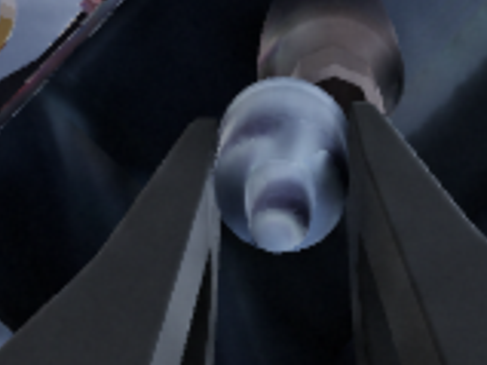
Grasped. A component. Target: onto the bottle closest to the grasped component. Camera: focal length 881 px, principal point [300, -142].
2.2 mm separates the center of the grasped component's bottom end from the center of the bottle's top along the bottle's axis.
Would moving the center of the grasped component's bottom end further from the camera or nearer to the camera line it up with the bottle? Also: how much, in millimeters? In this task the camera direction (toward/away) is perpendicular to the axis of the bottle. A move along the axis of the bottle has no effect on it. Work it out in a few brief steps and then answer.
Leading end at [285, 141], bottle at [333, 113]
Gap along the axis ≈ 2.2 mm
Pushed straight on, it lands at [285, 135]
Its miss has a component of 22.5 px further from the camera
Scale that way ≈ 7.63 px/mm
Offset = 22.5 / 7.63 = 2.9 mm
Final answer: Nearer, 2.9 mm
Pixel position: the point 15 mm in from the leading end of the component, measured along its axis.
[282, 196]
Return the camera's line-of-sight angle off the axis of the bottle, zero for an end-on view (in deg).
20 degrees
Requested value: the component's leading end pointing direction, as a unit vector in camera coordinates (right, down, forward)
[0.01, -0.07, 1.00]
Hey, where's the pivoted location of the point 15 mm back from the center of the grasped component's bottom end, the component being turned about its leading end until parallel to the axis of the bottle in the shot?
[280, 196]
